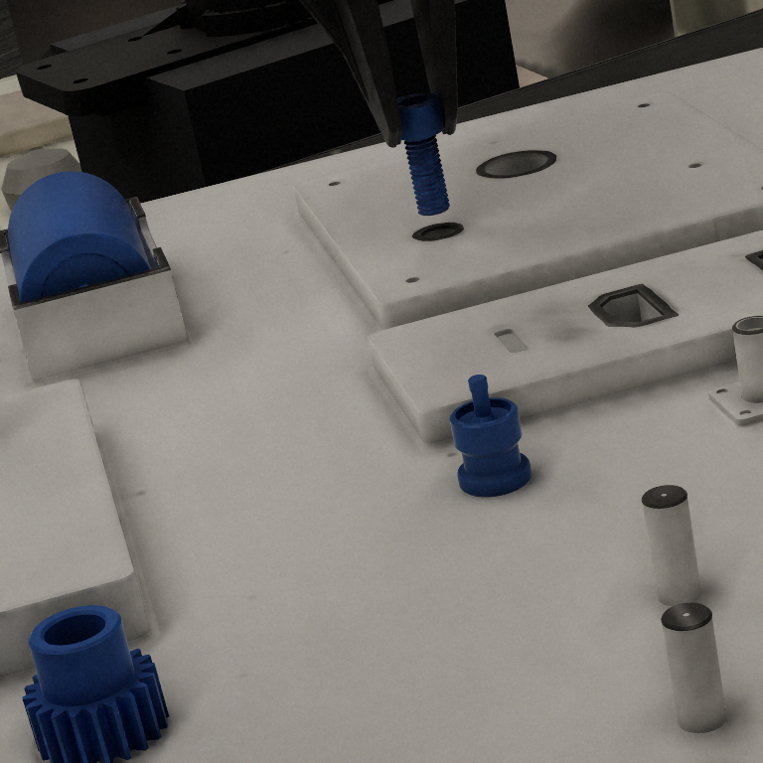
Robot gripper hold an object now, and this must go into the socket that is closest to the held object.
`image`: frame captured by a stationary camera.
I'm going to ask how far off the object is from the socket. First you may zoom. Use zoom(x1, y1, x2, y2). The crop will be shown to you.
zoom(360, 80, 570, 290)
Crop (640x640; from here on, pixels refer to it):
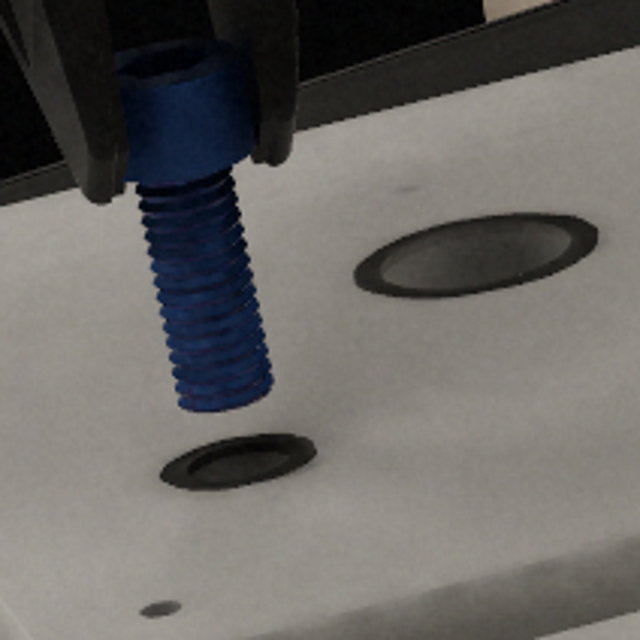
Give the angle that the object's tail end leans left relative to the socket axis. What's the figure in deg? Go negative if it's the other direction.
-1.0
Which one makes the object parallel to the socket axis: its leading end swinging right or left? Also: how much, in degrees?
right, 1.0°
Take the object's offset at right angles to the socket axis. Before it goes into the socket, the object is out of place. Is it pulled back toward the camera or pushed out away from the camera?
Pulled back
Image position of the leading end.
x=226, y=396
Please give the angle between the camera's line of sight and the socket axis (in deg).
71.3°
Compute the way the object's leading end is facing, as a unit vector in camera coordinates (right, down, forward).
[0.17, 0.90, 0.40]
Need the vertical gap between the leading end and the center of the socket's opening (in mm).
6 mm
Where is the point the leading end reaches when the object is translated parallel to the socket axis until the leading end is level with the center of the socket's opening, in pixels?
x=240, y=468
